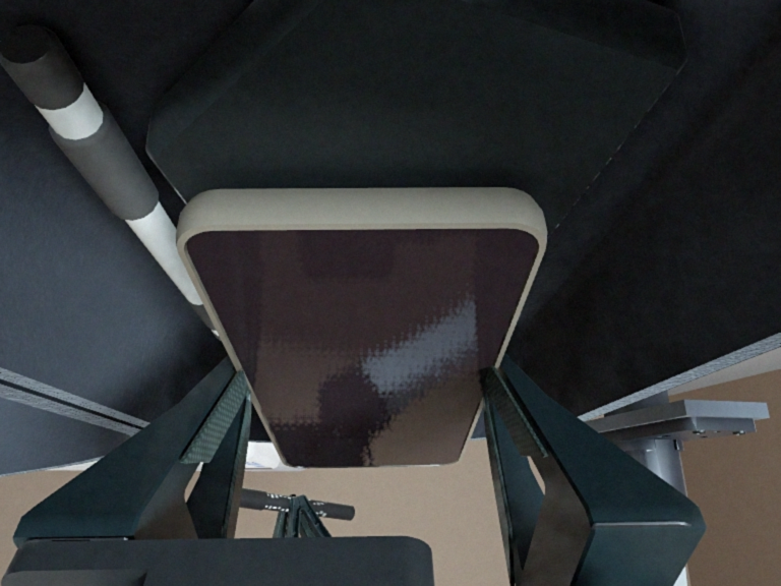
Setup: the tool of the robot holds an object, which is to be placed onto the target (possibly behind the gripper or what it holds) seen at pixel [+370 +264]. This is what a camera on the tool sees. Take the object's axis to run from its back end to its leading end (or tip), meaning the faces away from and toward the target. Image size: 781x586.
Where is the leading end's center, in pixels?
(369, 362)
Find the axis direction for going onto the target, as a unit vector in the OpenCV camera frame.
[-0.01, -0.94, 0.34]
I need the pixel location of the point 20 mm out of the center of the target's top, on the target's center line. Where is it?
(370, 335)
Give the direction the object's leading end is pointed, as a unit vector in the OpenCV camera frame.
[-0.02, -0.85, 0.53]
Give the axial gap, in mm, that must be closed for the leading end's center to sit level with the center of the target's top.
21.2 mm
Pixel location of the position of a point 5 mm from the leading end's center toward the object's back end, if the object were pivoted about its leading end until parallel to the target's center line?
(369, 378)
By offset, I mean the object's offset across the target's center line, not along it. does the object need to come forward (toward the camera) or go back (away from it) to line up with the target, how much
forward, 27.0 mm
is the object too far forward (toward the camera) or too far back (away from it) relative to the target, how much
too far back, 27.0 mm
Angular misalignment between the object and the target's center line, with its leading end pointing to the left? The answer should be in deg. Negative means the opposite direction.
0
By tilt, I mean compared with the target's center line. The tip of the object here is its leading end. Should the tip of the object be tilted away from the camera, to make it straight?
No
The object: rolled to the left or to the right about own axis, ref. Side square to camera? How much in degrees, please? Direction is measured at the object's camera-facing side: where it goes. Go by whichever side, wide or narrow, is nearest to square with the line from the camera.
1° left
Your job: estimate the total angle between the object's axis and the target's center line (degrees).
12
